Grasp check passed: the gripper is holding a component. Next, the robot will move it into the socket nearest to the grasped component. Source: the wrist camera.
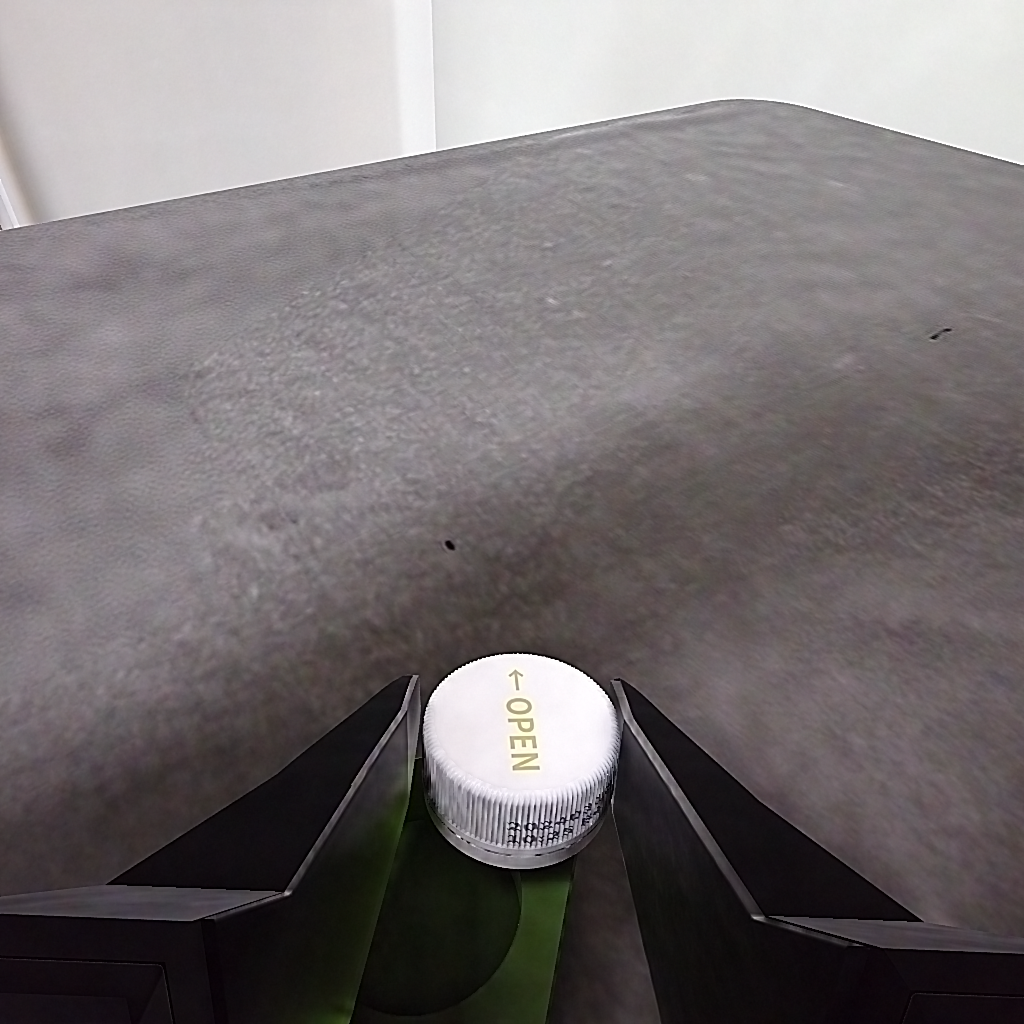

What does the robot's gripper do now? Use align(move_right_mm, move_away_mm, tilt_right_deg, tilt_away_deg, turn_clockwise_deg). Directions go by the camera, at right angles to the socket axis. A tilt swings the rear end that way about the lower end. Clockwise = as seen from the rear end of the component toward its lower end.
align(-16.0, -13.4, -3, -11, 0)
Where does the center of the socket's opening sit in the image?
[418, 893]
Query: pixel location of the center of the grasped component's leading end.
[516, 783]
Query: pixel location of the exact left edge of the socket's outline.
[313, 902]
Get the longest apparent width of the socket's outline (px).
226 px
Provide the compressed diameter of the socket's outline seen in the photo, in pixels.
203 px
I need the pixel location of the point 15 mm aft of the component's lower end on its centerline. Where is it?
[522, 717]
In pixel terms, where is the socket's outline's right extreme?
[521, 885]
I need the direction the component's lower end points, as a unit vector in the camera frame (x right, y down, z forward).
[-0.06, 0.86, 0.51]
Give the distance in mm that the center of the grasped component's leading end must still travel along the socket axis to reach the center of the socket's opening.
6 mm
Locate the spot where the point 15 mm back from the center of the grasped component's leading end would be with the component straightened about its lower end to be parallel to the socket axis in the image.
[519, 733]
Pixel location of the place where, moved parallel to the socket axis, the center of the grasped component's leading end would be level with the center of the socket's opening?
[515, 800]
